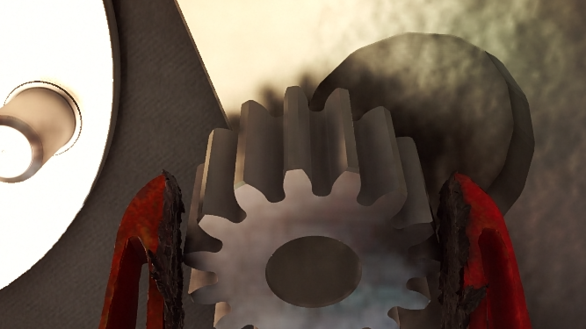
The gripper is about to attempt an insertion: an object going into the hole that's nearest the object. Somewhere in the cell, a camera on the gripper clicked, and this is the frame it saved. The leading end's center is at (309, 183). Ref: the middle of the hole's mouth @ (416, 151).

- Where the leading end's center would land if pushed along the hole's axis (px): (309, 172)
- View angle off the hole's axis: 19°
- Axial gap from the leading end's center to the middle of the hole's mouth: 6.1 mm
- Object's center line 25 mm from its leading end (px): (313, 272)
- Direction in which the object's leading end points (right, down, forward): [-0.05, -0.59, 0.81]
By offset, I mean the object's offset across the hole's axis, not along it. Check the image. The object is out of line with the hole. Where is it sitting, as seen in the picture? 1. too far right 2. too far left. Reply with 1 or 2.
2
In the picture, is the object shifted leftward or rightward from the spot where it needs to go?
It's shifted leftward.
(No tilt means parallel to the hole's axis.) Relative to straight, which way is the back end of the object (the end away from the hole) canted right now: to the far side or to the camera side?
Far side
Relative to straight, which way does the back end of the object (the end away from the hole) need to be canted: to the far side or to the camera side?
Camera side
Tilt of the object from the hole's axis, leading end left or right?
Right
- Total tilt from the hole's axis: 16°
